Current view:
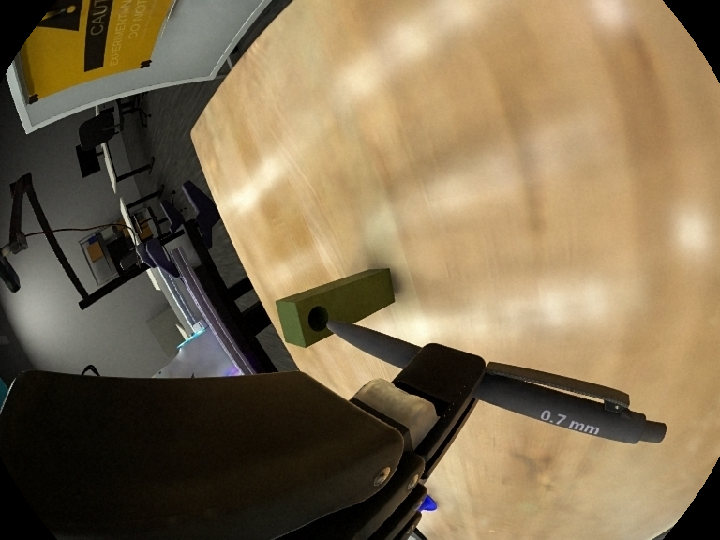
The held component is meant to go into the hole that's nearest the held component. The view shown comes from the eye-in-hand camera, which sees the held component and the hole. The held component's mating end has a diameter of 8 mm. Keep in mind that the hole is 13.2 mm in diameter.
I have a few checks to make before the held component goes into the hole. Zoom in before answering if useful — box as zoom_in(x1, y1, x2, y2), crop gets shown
zoom_in(260, 270, 380, 390)
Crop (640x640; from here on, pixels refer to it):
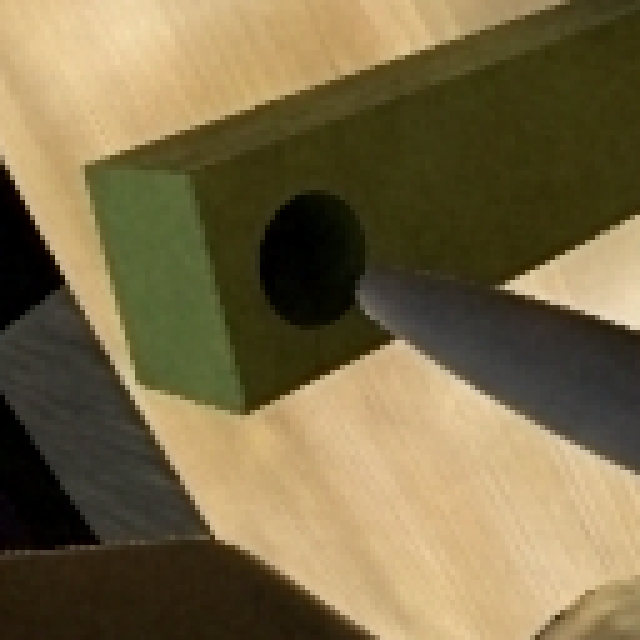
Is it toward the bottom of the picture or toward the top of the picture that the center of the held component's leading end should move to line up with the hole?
Up
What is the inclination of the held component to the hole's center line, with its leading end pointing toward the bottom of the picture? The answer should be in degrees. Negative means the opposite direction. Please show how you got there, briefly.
Leading end at (372,287)
20 mm back along its center line: (538,357)
If it were straight, that would be at (542,310)
The difference has a component of 46.9 px toward the bottom of the picture
At about 12.79 px/mm, that's 46.9 / 12.79 = 3.7 mm
Its rear end leans asin(3.7 / 20) = 11° that way, so its leading end points toward the top of the picture
Final answer: -11
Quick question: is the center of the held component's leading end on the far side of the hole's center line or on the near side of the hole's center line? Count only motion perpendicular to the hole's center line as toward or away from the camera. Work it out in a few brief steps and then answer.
Leading end at (372,287), hole at (314,260)
Gap along the axis ≈ 12.5 mm
Pushed straight in, it lands at (284,273)
Its miss has a component of 28.3 px to the near side
Scale that way ≈ 8.3 px/mm
Offset = 28.3 / 8.3 = 3.4 mm
Final answer: Near side
